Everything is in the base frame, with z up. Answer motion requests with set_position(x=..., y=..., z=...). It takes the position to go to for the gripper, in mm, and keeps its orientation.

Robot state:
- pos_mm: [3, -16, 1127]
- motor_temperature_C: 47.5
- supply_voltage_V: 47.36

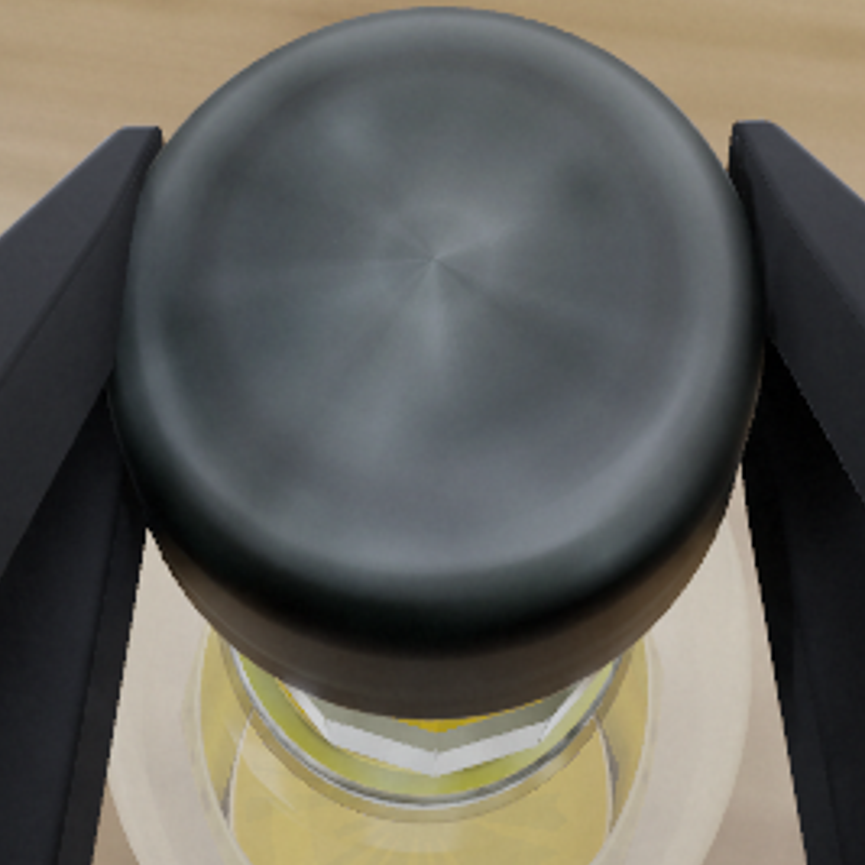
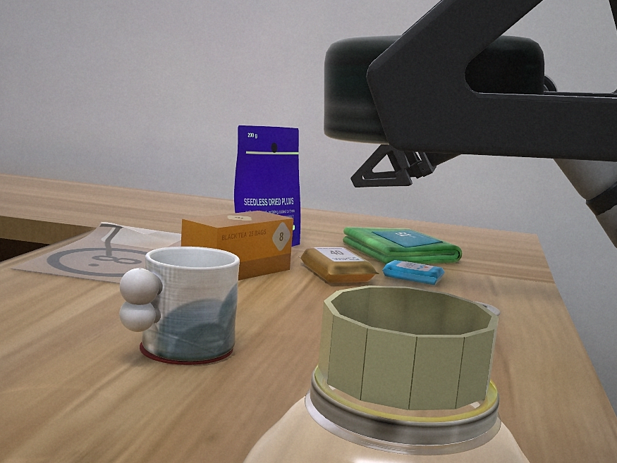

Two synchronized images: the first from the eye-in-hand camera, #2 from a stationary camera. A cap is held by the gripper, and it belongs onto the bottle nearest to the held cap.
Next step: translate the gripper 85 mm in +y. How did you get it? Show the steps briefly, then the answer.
Now at [3, -16, 1127]
Move by [0, 85, 0]
x: 3 + 0 = 3
y: -16 + 85 = 69
z: 1127 + 0 = 1127
Answer: set_position(x=3, y=69, z=1127)
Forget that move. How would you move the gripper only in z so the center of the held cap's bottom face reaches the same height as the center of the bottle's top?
set_position(x=3, y=-16, z=1091)
